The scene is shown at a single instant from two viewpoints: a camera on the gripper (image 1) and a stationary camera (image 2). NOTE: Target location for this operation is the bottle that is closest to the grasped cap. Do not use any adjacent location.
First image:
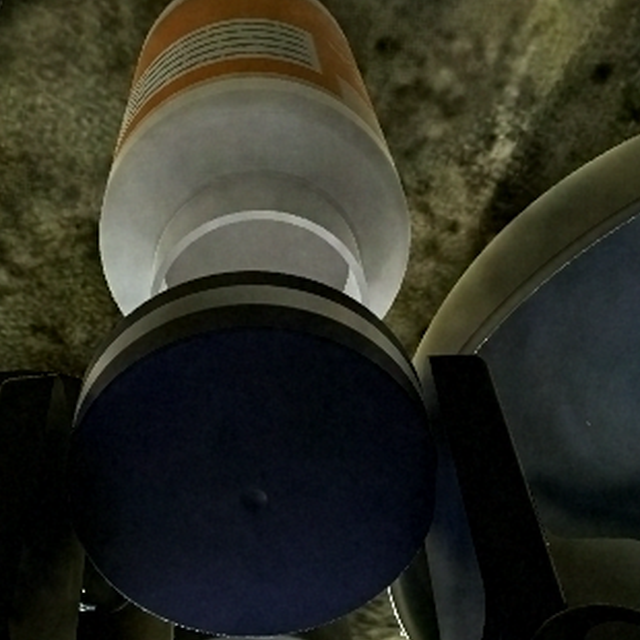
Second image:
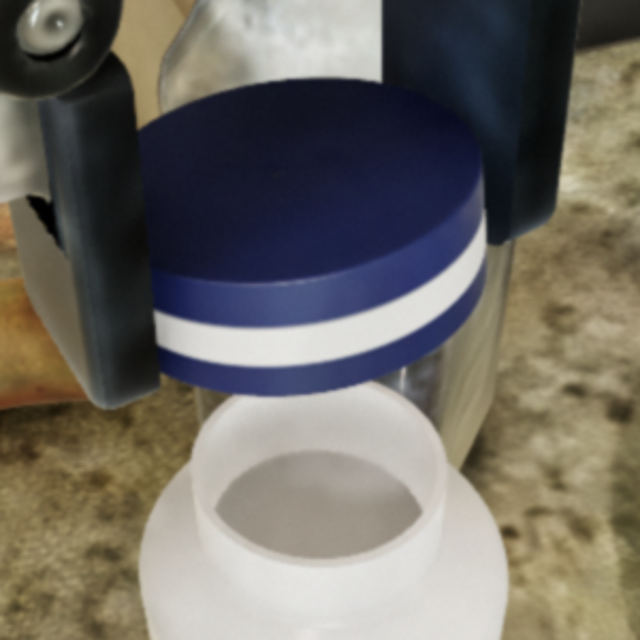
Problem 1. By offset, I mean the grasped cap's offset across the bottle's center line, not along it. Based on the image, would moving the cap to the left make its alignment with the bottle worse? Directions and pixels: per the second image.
Yes

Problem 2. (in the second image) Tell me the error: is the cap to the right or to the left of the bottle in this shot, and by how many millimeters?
To the left, 3 millimeters

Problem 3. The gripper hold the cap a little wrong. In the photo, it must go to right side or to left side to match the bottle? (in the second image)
Right side

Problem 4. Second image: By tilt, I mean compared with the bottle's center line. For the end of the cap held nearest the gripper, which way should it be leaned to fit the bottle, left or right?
right

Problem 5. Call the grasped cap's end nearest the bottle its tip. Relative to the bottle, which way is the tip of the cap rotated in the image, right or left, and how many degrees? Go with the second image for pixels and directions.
Right, 3 degrees

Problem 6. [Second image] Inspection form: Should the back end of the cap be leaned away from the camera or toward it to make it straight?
The back end should be leaned 5° toward the camera.

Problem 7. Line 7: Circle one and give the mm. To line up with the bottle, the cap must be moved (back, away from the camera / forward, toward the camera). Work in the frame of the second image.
Forward, toward the camera, 1 mm

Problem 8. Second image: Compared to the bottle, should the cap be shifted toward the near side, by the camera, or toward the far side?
Toward the near side, 1 mm.
